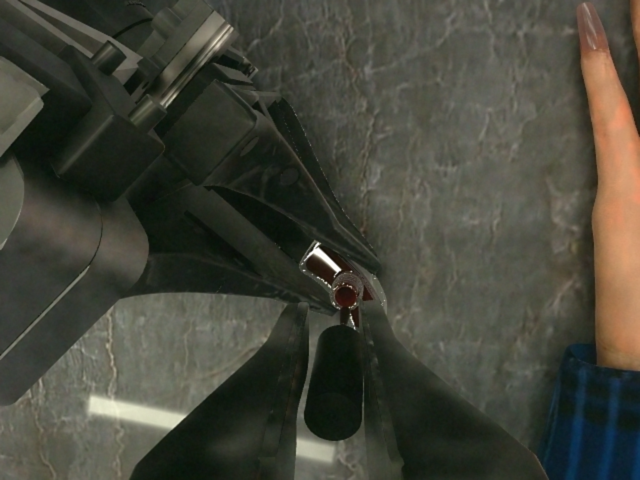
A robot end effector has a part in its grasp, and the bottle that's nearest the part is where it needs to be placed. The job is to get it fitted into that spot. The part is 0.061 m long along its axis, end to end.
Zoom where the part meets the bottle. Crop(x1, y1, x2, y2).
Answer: crop(280, 270, 380, 370)
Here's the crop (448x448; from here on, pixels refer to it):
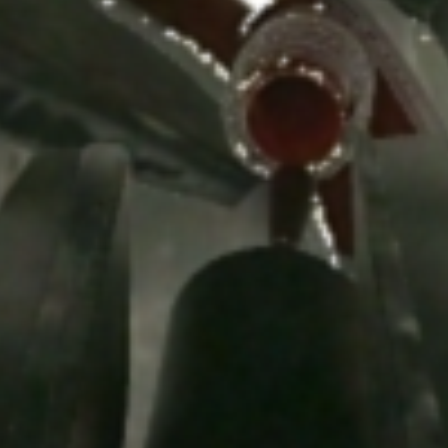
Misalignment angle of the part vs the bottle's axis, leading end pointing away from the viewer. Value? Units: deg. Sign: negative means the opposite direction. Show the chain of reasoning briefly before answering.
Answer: Leading end at (293, 179)
30 mm back along its center line: (271, 378)
If it were straight, that would be at (275, 304)
The difference has a component of 76.4 px away from the viewer
At about 13.91 px/mm, that's 76.4 / 13.91 = 5.5 mm
Its back end leans asin(5.5 / 30) = 11° that way, so its leading end points toward the viewer
Answer: -11
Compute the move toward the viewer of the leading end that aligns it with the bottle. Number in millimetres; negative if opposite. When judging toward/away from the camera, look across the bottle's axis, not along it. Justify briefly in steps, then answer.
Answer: Leading end at (293, 179), bottle at (293, 119)
Gap along the axis ≈ 1.0 mm
Pushed straight in, it lands at (294, 175)
Its miss has a component of 54.8 px away from the viewer
Scale that way ≈ 12.06 px/mm
Offset = 54.8 / 12.06 = 4.5 mm
Answer: 4.5
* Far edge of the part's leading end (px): (290, 200)
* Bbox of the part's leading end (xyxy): [269, 157, 317, 200]
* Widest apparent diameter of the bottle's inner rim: 92 px
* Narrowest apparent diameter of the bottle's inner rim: 88 px
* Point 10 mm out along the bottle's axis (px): (288, 154)
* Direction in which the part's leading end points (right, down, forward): [0.09, -0.34, 0.94]
